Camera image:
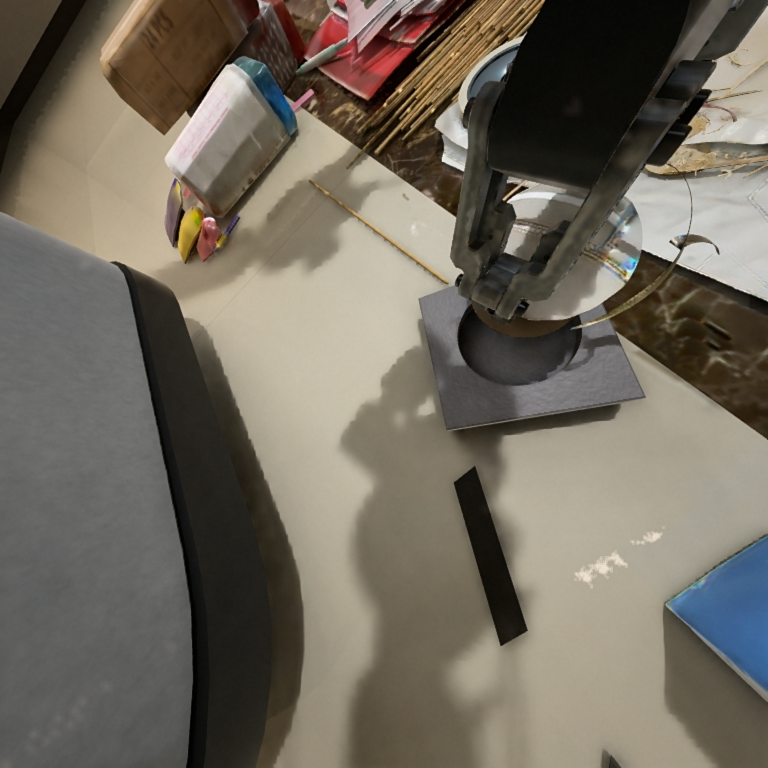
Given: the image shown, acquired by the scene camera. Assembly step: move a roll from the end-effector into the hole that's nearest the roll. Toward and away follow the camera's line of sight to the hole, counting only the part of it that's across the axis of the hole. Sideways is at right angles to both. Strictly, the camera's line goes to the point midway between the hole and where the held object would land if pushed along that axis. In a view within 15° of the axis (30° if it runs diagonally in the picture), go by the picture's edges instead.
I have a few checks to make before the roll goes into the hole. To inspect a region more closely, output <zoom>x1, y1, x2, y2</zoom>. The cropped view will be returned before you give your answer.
<zoom>370, 120, 660, 410</zoom>
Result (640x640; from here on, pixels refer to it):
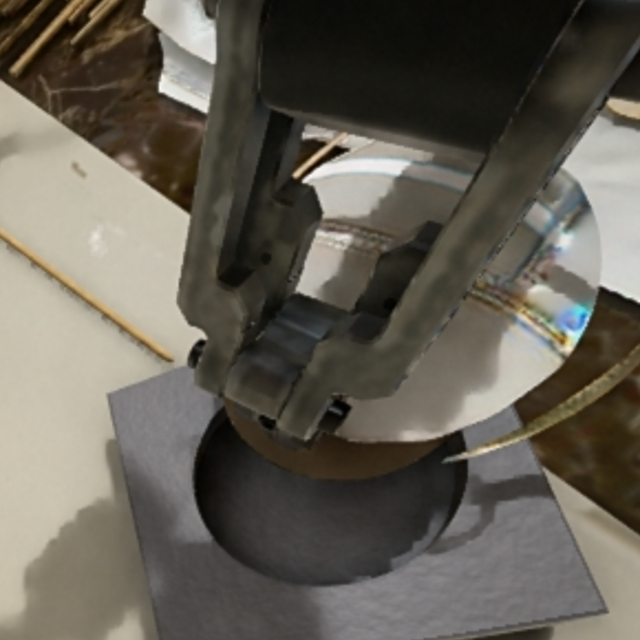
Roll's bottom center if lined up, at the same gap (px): (322, 456)
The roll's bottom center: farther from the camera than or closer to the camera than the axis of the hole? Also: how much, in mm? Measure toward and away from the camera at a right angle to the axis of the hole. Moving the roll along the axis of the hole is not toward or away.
32.4 mm farther
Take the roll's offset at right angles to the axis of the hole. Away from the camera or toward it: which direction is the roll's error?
Away from the camera.
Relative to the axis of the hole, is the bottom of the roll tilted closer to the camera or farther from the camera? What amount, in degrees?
6 deg farther
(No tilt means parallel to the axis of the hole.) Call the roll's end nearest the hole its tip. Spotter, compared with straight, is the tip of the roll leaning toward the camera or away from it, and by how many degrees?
Away from the camera, 6°
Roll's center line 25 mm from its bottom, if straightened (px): (362, 310)
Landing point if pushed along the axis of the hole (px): (340, 377)
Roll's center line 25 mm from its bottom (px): (374, 320)
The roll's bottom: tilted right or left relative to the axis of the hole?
Left
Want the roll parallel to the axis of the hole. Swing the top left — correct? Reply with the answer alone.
Yes
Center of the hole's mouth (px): (318, 467)
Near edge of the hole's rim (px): (279, 580)
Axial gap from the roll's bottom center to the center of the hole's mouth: 8.3 mm
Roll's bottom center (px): (344, 363)
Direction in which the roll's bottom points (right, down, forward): [0.27, 0.06, 0.96]
